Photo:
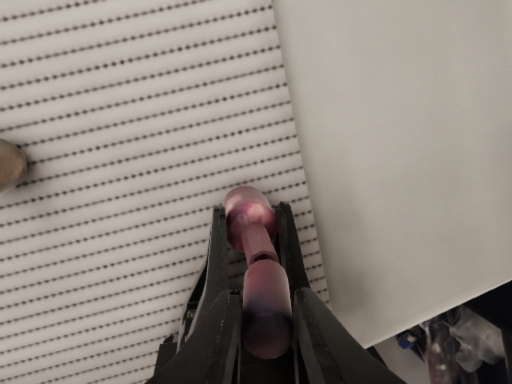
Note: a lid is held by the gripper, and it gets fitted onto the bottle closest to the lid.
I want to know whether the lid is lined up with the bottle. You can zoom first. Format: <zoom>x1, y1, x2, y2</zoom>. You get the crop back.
<zoom>220, 214, 390, 384</zoom>
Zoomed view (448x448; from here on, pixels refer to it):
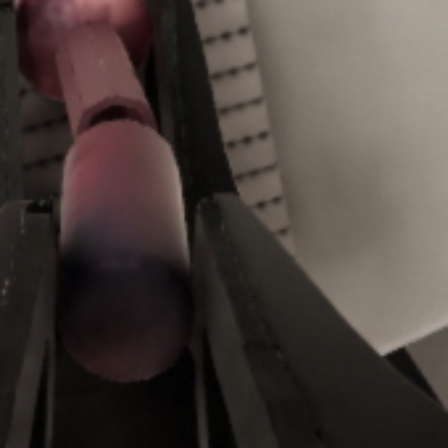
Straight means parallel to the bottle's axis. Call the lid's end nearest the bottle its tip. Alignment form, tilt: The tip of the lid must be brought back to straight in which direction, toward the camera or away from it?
The tip must be brought back 8° toward the camera.
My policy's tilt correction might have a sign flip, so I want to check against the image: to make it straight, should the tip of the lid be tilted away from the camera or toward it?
The tip should be tilted toward the camera.
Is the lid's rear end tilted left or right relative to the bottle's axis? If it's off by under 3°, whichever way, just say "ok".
Left
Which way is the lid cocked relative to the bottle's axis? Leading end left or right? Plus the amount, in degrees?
Right, 7°
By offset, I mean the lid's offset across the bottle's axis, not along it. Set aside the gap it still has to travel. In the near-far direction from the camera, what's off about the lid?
It's too far from the camera.
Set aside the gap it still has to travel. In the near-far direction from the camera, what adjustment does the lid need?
Move it nearer the camera.
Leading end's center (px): (120, 172)
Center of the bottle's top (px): (116, 133)
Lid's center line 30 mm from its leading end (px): (125, 301)
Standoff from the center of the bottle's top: 6.3 mm
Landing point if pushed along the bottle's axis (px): (113, 149)
